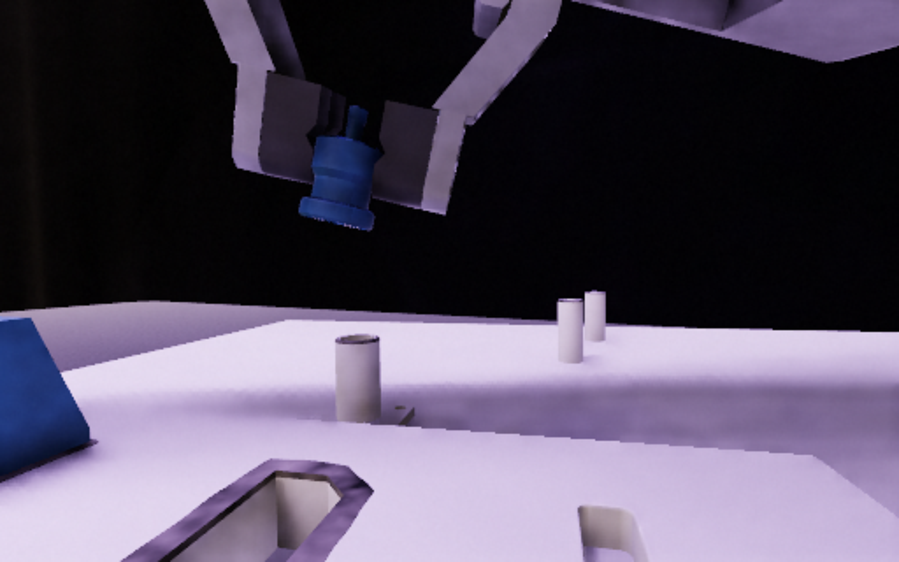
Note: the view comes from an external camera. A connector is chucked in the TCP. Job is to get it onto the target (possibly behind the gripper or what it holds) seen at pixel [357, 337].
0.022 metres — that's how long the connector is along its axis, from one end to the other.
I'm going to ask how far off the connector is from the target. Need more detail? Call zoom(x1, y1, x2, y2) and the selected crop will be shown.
zoom(140, 90, 530, 480)
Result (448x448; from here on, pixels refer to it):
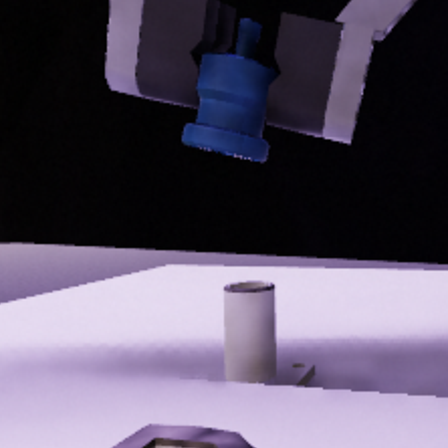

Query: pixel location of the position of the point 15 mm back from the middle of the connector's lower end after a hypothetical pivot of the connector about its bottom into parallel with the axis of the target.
(222, 61)

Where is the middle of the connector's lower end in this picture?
(224, 153)

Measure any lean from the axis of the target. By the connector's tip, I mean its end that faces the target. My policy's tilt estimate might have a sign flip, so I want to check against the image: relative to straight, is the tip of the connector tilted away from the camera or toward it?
The tip is tilted away from the camera.

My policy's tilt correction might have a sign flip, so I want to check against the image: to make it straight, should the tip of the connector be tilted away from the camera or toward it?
The tip should be tilted toward the camera.

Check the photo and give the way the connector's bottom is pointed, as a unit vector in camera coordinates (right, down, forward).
[-0.22, 0.98, 0.05]

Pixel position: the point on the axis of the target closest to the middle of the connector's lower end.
(247, 152)

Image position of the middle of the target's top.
(249, 284)

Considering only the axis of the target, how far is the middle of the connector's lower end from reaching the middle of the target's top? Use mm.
21.5 mm

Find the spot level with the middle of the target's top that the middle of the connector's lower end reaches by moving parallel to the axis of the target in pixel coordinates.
(227, 283)

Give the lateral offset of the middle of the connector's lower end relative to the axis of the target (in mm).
4.4
